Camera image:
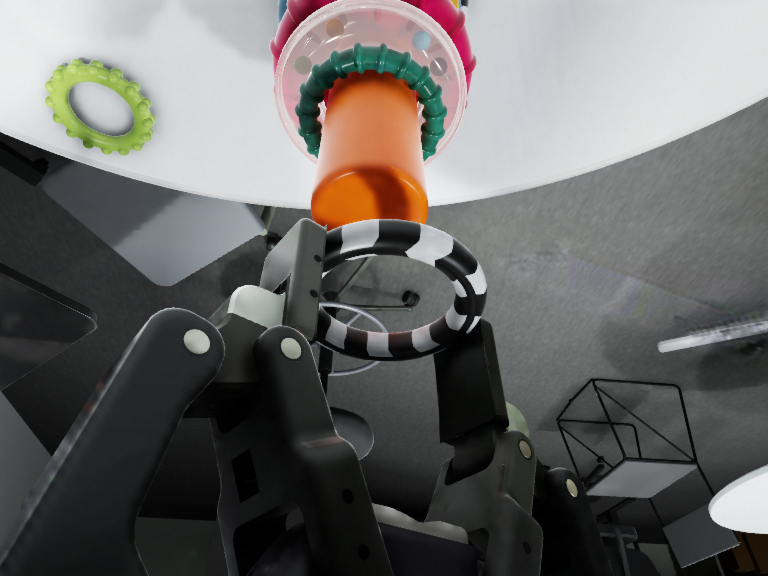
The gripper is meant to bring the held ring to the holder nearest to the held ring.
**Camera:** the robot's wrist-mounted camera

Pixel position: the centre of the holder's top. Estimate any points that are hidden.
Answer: (369, 217)
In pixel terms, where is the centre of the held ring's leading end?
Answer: (385, 285)
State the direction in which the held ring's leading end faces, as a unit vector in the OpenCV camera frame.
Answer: [0.01, -0.76, 0.65]
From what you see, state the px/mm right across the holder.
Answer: 2.9
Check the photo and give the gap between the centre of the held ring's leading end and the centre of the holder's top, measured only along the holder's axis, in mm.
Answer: 28.2
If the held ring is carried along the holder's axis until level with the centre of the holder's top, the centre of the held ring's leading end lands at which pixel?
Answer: (385, 223)
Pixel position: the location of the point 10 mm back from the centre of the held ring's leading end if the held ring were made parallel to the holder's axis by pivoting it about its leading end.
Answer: (385, 310)
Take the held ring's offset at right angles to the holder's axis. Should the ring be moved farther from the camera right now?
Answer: No
